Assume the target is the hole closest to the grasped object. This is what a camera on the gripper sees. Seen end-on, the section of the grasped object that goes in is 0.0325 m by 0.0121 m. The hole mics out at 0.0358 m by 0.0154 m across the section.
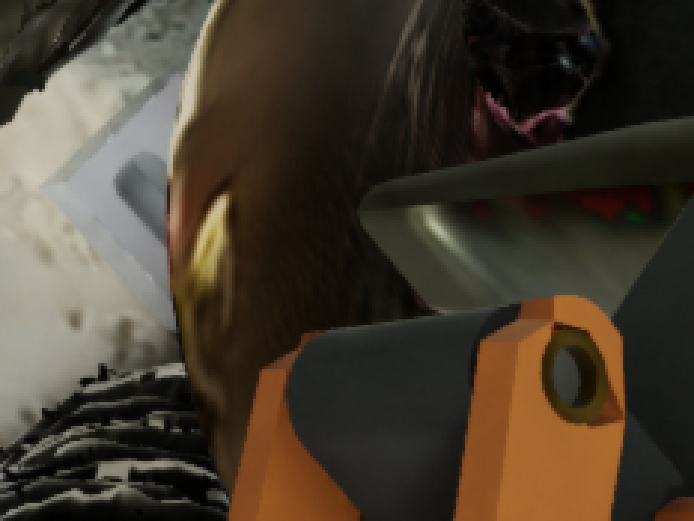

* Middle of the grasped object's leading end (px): [412, 246]
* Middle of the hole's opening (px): [170, 210]
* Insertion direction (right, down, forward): [-0.41, 0.21, 0.89]
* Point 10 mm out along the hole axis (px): [181, 209]
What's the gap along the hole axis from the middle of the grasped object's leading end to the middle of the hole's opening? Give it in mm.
Can't tell exactly from this far: about 112 to 152 mm. A closer look would help.
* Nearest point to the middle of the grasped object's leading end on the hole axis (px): [377, 189]
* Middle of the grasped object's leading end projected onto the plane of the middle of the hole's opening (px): [194, 249]
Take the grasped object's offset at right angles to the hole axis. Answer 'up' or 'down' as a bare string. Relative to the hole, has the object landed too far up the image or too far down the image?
down
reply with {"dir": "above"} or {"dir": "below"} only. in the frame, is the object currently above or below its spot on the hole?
{"dir": "below"}
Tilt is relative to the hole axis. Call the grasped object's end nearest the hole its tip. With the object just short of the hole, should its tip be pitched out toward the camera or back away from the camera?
Back away from the camera
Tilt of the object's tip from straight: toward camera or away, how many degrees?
Toward, 5°
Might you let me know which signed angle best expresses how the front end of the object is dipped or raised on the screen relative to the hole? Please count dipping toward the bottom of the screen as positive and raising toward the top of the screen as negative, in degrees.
-2°
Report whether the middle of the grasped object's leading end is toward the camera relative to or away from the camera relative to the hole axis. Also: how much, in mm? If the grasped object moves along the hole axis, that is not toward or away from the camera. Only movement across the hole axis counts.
Away, 6.5 mm
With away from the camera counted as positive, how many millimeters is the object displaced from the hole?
6.5 mm
